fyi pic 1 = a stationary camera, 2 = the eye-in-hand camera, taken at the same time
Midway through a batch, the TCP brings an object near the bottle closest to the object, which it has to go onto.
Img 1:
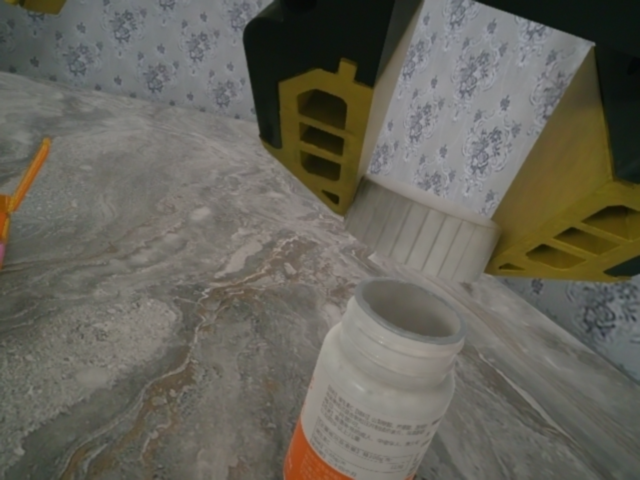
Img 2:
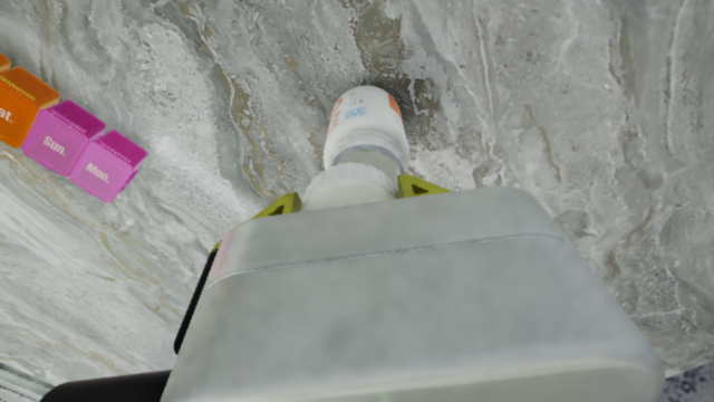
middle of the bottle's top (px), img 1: x=410, y=305
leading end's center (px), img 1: x=409, y=248
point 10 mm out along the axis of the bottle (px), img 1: x=422, y=277
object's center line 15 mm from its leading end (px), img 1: x=430, y=199
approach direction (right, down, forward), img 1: [-0.26, 0.89, 0.36]
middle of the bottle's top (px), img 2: x=366, y=180
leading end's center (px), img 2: x=351, y=208
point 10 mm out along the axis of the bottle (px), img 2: x=366, y=191
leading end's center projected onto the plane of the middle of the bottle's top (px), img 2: x=353, y=186
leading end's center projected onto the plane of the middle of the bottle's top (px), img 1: x=389, y=302

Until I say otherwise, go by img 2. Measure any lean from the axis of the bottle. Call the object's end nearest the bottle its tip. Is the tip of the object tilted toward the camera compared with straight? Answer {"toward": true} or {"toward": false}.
{"toward": false}

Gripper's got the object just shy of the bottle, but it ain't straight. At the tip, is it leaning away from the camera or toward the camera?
Away

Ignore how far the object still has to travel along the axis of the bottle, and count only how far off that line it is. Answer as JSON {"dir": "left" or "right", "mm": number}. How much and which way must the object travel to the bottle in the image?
{"dir": "right", "mm": 6}

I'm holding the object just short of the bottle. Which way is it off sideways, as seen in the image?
Left.

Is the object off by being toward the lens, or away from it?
Away from the lens, 4 mm.

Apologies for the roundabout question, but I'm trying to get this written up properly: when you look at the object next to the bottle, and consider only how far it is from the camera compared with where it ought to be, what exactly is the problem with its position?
It's too far from the camera

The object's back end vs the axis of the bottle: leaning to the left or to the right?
right

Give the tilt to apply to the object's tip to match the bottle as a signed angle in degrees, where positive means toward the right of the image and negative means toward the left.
+2°
